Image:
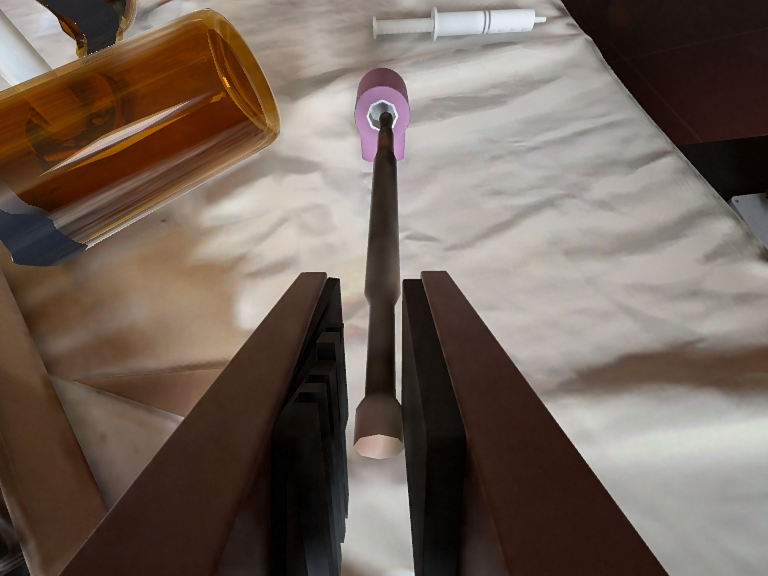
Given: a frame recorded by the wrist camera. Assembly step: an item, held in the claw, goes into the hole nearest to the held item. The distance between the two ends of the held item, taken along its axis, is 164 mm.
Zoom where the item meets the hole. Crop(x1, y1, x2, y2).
crop(360, 90, 460, 190)
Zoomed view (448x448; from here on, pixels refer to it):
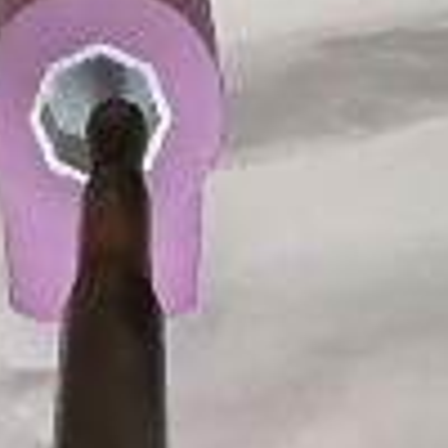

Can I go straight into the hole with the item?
Yes. It's lined up and straight, so slide it straight in.
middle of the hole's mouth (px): (100, 118)
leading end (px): (116, 126)
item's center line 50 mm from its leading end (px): (112, 327)
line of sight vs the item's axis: 19°
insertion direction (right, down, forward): [-0.01, -0.68, 0.73]
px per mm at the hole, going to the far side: 9.5
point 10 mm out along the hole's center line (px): (100, 153)
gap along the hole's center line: 2.6 mm
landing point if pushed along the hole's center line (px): (116, 118)
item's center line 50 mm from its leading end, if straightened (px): (122, 339)
